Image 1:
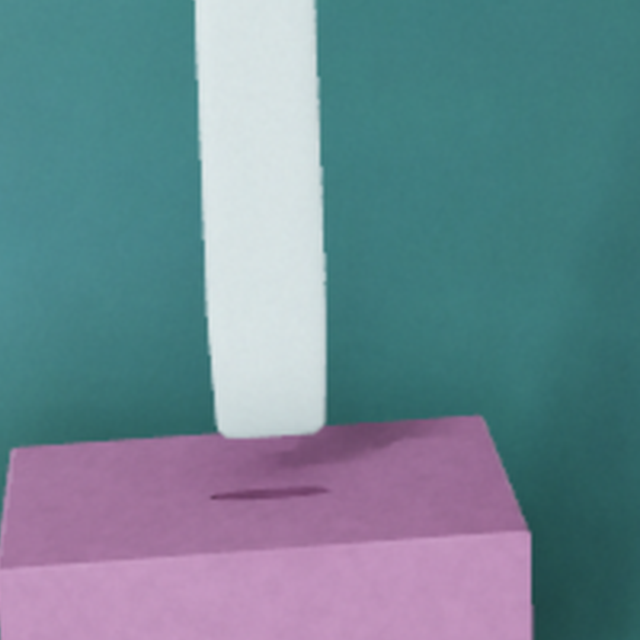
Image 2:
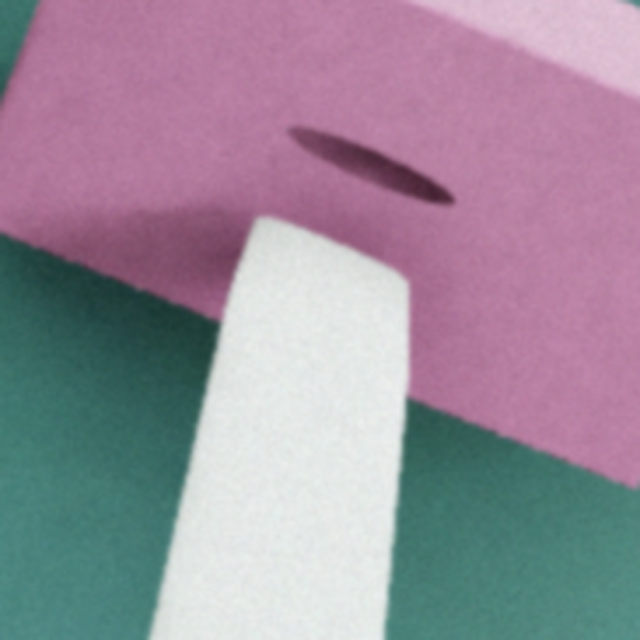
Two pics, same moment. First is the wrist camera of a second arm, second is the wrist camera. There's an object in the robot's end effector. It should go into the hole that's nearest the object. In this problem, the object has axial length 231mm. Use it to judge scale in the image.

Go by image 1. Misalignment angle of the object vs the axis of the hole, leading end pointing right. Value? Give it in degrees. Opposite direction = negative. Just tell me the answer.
-0.3
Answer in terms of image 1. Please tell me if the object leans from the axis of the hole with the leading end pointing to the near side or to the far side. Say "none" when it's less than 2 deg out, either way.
none
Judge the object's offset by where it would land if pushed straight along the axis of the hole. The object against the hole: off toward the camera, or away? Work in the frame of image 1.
away
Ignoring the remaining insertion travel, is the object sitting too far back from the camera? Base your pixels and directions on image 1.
Yes.
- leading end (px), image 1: (271, 435)
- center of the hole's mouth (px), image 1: (270, 493)
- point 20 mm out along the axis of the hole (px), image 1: (264, 372)
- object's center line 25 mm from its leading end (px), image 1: (265, 285)
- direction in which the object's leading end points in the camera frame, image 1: [0.04, 0.95, 0.30]
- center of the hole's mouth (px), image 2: (371, 166)
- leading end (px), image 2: (332, 245)
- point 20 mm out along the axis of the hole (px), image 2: (360, 251)
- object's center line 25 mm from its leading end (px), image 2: (315, 357)
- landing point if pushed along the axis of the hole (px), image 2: (337, 217)
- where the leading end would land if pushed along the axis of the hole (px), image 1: (273, 473)
